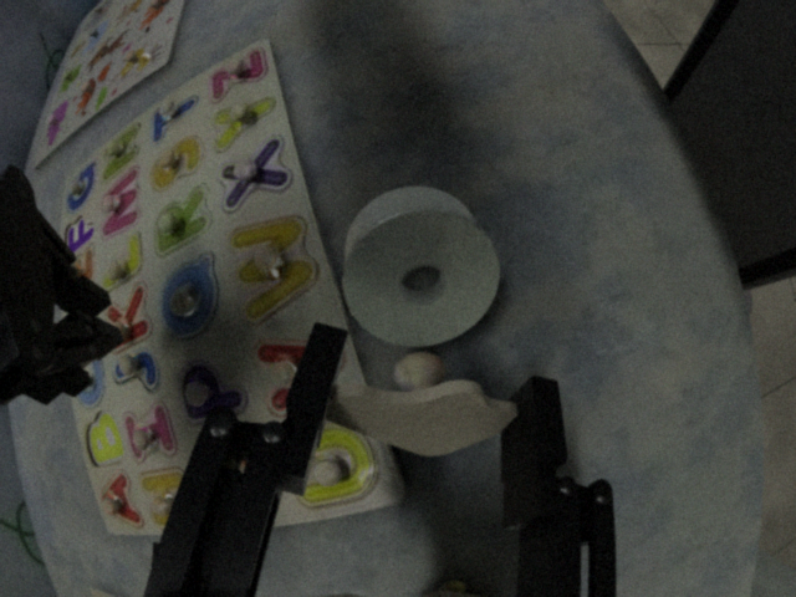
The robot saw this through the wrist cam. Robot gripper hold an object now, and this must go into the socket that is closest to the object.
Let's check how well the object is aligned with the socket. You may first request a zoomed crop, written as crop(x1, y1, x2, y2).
crop(340, 230, 570, 460)
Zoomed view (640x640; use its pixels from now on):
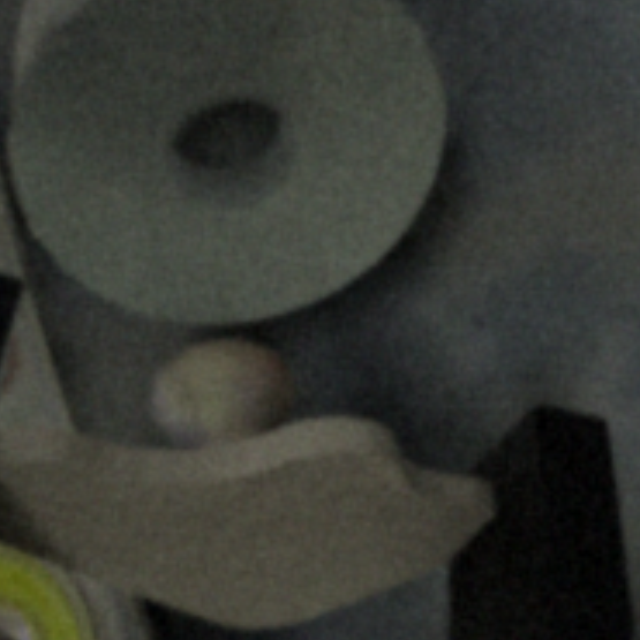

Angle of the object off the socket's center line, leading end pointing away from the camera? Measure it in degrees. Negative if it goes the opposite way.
-13

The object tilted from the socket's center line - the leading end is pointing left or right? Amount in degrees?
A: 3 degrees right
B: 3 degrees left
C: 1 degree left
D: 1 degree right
A

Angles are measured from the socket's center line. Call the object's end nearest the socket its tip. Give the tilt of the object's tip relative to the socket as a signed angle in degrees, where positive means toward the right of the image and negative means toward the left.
+3°

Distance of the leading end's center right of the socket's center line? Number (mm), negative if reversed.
-6

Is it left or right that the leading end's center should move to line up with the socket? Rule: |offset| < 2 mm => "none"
right

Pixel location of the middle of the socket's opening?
[232, 154]

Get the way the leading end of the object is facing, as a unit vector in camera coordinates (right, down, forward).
[-0.08, -0.71, 0.70]

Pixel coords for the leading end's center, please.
[218, 363]

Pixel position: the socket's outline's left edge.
[168, 169]

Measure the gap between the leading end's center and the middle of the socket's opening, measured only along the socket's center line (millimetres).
34

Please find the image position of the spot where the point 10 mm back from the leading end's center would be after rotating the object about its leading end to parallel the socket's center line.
[233, 445]

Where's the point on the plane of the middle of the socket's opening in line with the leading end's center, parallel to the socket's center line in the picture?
[179, 161]

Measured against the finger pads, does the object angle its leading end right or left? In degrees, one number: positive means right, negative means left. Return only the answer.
-12

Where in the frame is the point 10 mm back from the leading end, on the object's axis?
[232, 461]
